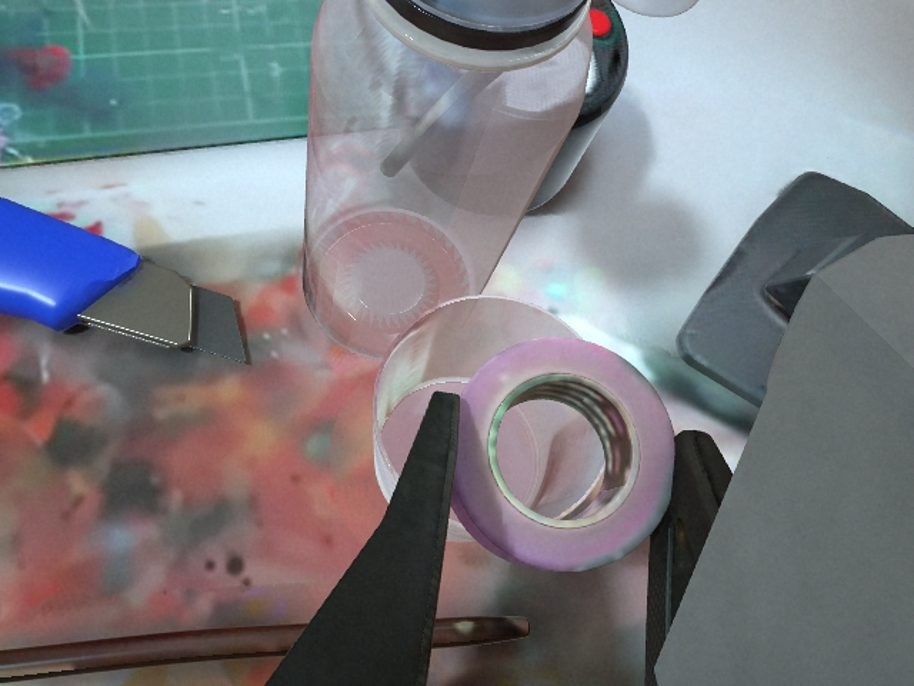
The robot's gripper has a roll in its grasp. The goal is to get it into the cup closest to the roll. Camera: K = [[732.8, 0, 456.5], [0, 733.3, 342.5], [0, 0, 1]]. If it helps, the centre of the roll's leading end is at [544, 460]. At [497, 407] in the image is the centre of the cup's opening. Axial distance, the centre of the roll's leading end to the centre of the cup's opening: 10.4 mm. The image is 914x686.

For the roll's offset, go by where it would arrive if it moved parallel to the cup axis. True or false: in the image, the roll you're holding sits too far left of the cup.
False
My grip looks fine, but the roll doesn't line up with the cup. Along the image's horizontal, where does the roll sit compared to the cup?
To the right of it.
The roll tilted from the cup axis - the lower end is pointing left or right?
right
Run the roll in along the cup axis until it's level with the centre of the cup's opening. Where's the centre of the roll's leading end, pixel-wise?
[531, 470]
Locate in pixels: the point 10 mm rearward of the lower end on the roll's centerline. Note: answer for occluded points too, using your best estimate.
[555, 453]
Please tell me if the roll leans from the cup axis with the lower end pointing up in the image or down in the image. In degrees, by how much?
up, 5°
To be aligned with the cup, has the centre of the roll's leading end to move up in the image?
yes
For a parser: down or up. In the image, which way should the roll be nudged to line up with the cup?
up
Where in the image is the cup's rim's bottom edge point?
[499, 531]
